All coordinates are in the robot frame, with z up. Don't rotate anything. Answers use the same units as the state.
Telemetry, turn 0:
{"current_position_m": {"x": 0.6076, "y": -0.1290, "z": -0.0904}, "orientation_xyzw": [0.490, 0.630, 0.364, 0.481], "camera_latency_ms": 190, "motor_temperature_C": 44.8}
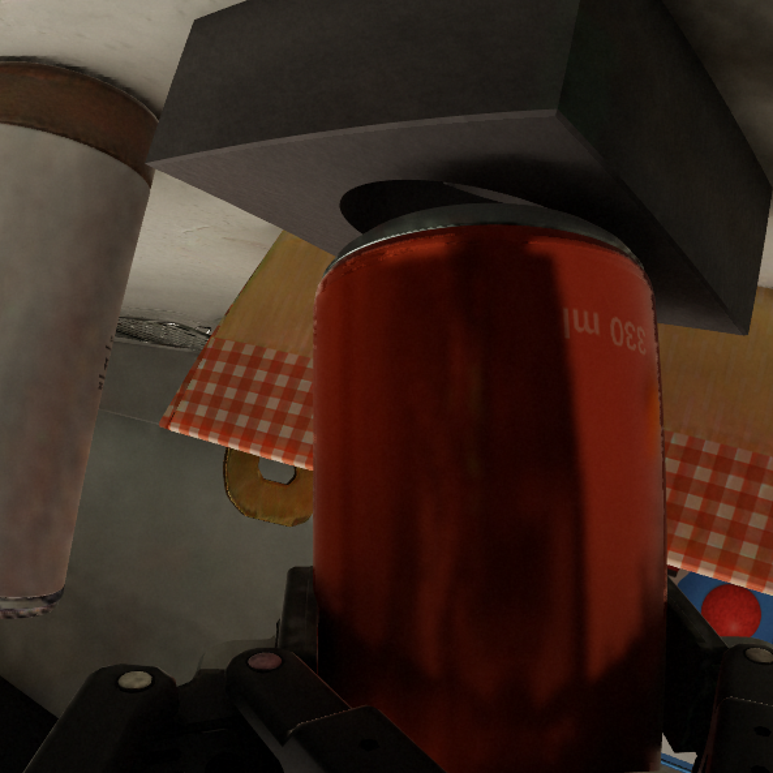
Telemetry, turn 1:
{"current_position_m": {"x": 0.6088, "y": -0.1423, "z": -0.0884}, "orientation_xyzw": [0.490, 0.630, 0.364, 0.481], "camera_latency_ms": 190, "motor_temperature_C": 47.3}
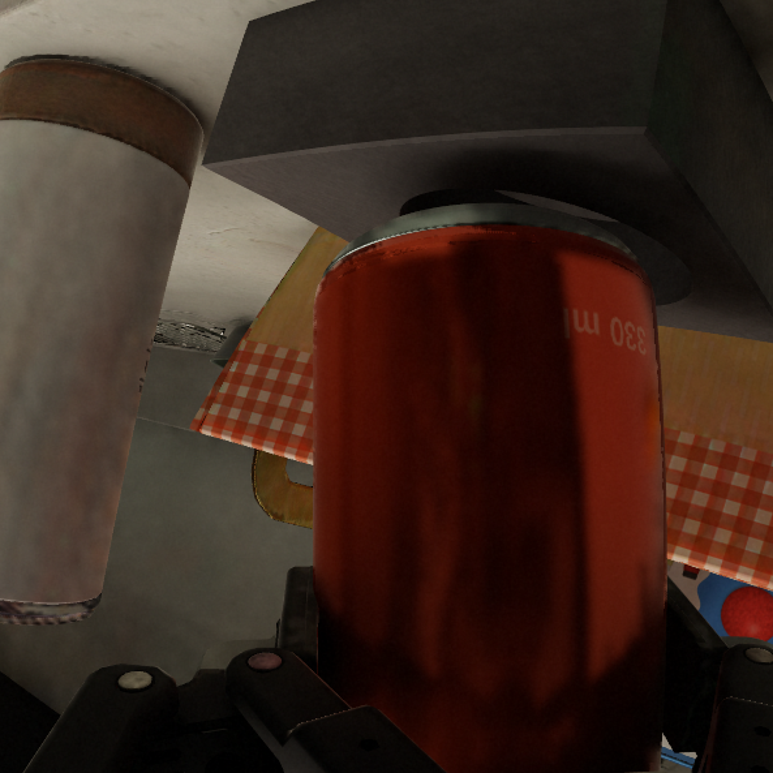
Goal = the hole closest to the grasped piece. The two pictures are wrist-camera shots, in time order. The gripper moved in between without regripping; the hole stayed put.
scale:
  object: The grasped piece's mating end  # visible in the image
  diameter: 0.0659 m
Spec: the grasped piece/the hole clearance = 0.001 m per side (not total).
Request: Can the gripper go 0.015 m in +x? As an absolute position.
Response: {"x": 0.6238, "y": -0.1423, "z": -0.0884}

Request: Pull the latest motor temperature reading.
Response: 47.3 C
